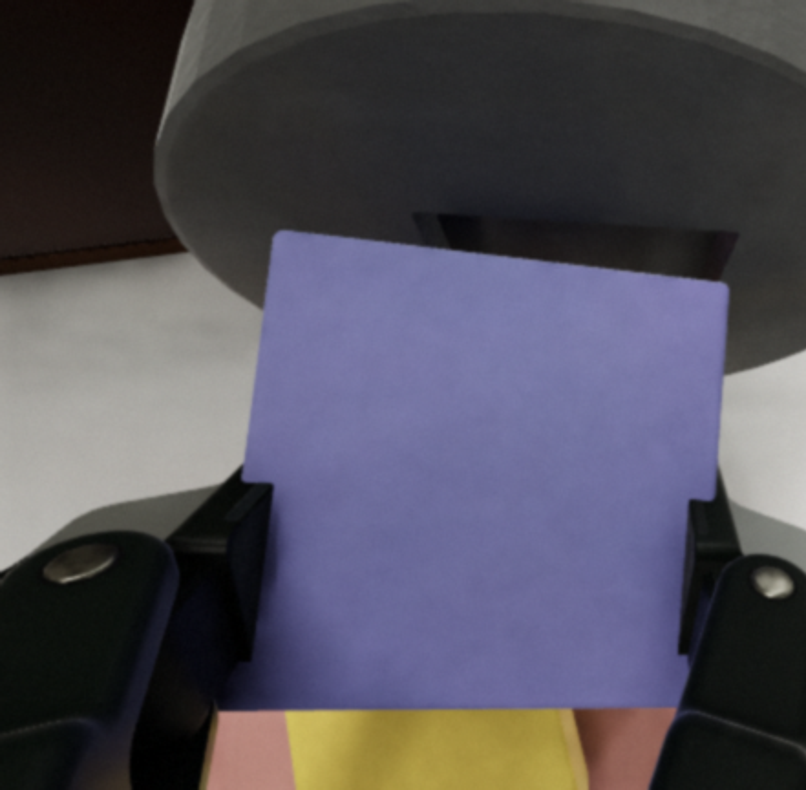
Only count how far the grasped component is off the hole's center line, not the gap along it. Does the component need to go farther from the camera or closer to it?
Farther from the camera, by 26 mm.
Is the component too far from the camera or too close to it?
Too close to the camera, by 26 mm.
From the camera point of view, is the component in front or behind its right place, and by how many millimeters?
In front, 26 mm
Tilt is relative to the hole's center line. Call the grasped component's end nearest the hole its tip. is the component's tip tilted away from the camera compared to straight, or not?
no
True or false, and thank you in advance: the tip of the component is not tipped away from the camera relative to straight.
True
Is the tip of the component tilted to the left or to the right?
The tip is tilted to the right.
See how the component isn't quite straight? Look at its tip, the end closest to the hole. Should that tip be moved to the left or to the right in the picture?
Left
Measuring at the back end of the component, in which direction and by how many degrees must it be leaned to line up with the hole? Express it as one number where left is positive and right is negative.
-4°
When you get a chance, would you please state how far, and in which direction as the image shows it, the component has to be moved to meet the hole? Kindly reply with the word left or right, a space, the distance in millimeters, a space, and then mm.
right 9 mm
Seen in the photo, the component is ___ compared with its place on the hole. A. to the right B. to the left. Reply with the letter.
B
